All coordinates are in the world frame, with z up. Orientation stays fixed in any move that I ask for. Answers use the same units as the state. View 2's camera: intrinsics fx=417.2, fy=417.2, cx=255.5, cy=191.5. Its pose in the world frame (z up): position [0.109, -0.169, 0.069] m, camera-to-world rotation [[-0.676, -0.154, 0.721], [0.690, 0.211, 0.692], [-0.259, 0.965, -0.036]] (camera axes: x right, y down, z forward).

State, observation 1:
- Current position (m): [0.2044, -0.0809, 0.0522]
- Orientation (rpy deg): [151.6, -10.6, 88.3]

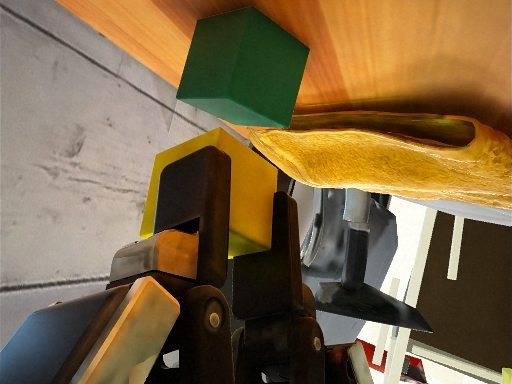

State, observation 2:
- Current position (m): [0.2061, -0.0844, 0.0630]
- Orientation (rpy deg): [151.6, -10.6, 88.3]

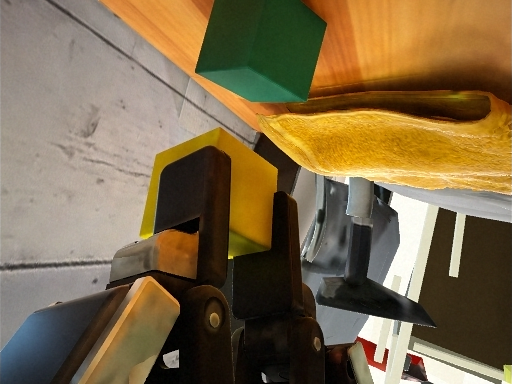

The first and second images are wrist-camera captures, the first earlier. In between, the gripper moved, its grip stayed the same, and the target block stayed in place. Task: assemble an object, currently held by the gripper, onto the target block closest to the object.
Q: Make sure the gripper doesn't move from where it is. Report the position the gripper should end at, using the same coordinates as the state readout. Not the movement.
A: [0.2061, -0.0844, 0.0630]

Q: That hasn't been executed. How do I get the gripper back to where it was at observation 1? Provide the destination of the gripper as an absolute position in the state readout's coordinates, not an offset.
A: [0.2044, -0.0809, 0.0522]
